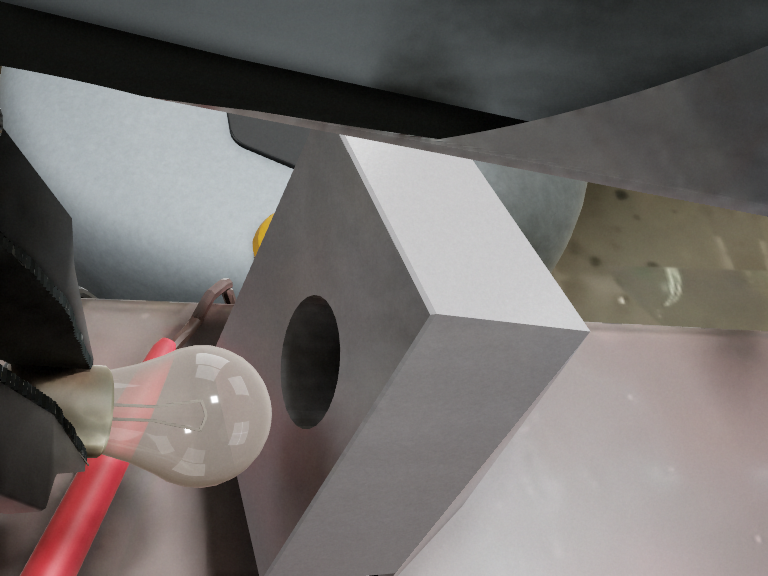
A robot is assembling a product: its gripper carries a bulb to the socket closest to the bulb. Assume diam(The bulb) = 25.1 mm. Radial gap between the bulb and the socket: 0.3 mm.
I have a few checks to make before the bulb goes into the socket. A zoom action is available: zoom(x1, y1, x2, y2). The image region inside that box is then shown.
zoom(40, 146, 470, 576)
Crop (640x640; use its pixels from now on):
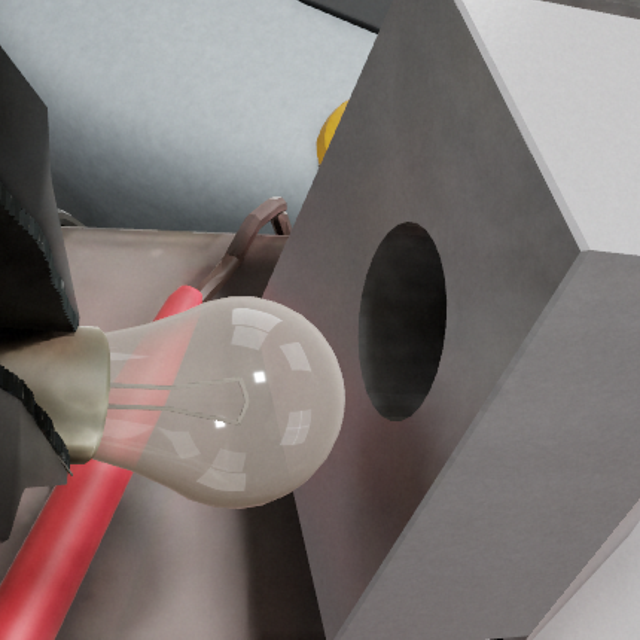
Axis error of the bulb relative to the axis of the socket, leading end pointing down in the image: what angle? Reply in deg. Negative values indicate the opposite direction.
+1
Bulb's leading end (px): (336, 404)
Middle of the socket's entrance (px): (399, 320)
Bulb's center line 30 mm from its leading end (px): (89, 395)
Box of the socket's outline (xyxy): [358, 222, 446, 421]
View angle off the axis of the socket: 64 degrees
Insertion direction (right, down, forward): [0.85, 0.11, 0.51]
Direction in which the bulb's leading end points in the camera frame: [0.86, 0.12, 0.50]
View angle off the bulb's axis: 67 degrees
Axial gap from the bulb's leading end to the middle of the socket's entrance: 8 mm
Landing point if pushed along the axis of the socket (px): (391, 406)
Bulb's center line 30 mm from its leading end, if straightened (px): (89, 398)
